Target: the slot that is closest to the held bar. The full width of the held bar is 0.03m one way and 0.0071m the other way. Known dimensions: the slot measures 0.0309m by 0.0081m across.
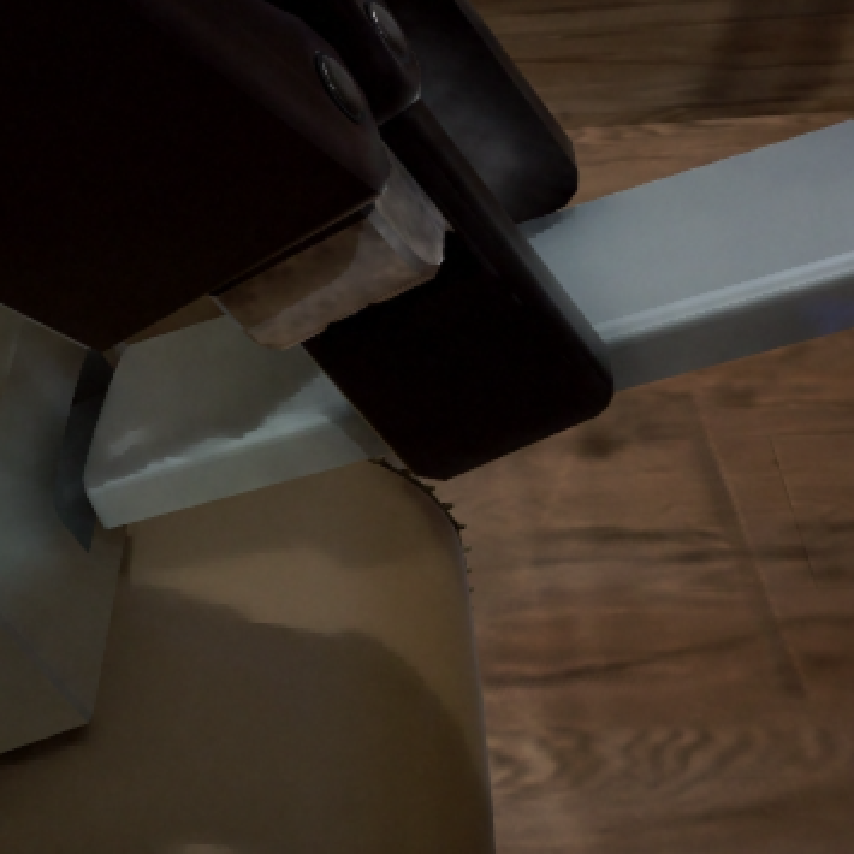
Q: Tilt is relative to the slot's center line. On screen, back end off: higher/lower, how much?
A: Lower, 7°

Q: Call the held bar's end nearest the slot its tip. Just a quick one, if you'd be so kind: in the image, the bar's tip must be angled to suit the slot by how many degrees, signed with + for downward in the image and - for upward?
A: +7°

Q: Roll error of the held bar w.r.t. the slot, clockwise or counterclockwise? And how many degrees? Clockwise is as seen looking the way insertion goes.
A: Clockwise, 6 degrees

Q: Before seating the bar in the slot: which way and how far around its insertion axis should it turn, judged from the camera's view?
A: counterclockwise 6°

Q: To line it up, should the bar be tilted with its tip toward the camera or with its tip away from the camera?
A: Tilt it 4° with its tip away from the camera.

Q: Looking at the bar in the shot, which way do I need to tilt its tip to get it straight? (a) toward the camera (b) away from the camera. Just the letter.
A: b

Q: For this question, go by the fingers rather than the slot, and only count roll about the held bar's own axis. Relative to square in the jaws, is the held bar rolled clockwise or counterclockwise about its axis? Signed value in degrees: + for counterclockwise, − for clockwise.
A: -9
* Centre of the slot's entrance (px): (88, 439)
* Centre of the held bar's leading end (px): (110, 428)
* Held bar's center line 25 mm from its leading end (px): (317, 367)
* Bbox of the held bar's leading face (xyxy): [79, 347, 143, 527]
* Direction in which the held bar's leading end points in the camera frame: [-0.89, 0.26, 0.37]
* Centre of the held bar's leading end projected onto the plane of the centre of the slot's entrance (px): (84, 440)
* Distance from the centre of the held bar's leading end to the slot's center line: 0.9 mm
